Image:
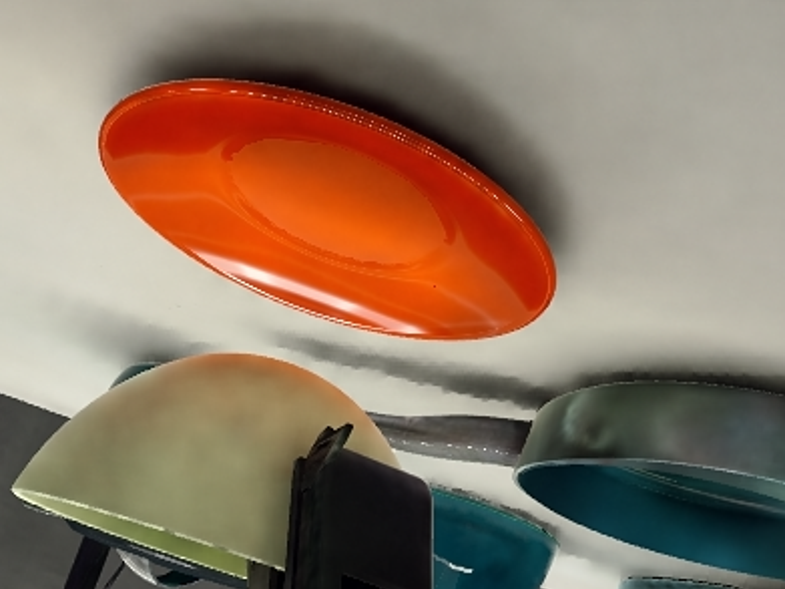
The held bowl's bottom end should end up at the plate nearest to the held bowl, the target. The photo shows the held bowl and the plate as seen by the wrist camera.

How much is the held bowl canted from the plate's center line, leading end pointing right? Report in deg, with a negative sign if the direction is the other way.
-1
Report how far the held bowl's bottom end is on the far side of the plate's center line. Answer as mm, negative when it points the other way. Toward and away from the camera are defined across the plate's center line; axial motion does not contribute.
-5.0
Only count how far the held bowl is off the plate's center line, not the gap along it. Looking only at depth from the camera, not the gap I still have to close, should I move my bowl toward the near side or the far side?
Toward the far side.
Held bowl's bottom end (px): (287, 375)
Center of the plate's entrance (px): (331, 242)
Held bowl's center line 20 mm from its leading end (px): (256, 466)
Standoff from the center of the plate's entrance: 32.5 mm
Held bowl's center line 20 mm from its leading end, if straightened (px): (255, 466)
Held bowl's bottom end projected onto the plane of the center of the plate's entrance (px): (338, 234)
